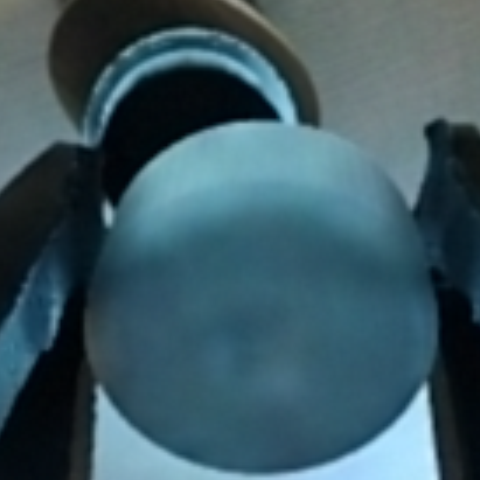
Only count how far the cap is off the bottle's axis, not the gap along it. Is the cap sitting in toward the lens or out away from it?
out
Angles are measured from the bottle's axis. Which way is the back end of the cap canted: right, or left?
It's canted left.
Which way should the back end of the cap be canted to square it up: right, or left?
It should be canted right.
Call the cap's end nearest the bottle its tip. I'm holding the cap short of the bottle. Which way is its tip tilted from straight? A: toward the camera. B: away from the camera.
A
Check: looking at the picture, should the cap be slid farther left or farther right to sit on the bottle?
Farther left
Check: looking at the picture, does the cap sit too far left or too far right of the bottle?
Too far right
